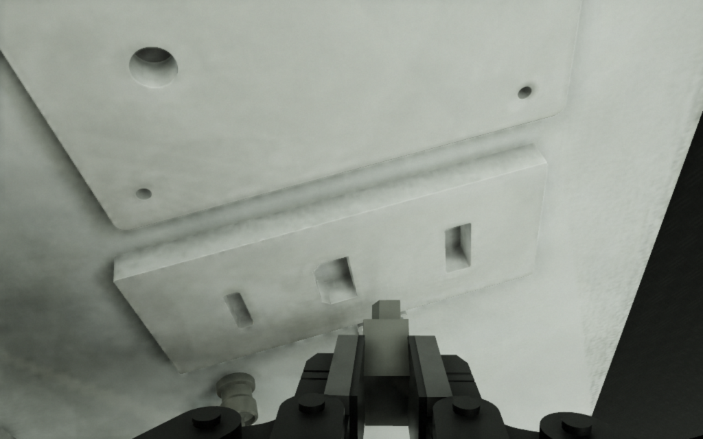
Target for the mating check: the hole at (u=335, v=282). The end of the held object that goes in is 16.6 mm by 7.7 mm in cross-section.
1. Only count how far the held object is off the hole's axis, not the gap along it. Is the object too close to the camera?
No.
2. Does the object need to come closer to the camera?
Yes.
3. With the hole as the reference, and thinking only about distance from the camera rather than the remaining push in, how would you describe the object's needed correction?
Closer to the camera
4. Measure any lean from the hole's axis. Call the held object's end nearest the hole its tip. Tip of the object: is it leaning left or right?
Right.
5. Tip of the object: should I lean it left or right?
Left.
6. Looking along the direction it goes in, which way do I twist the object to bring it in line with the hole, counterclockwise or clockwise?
Twist it 6° counterclockwise.
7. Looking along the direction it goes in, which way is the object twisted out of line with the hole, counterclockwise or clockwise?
It's twisted 6° clockwise out of line.
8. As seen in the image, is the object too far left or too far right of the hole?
Too far right
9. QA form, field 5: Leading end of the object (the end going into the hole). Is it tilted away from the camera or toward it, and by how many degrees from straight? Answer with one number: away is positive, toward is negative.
11°
